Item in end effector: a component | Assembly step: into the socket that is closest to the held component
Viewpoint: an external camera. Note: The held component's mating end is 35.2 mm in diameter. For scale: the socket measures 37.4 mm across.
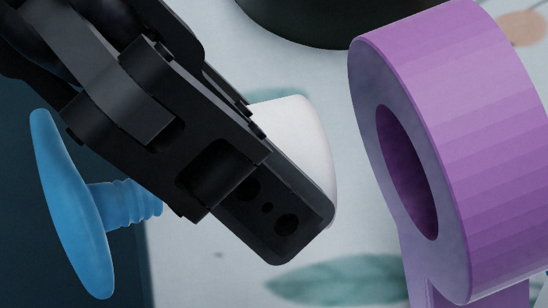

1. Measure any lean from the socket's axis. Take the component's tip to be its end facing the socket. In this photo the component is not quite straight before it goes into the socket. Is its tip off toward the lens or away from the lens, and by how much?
Away from the lens, 6.7°

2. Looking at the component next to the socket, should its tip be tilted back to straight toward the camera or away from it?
Its tip should be tilted back toward the camera.

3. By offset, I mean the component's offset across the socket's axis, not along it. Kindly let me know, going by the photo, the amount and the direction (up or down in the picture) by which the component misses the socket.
Up, 11.5 mm

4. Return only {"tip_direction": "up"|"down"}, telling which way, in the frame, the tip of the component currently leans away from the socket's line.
{"tip_direction": "down"}

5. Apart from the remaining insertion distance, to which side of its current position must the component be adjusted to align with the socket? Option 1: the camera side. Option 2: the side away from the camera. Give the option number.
1
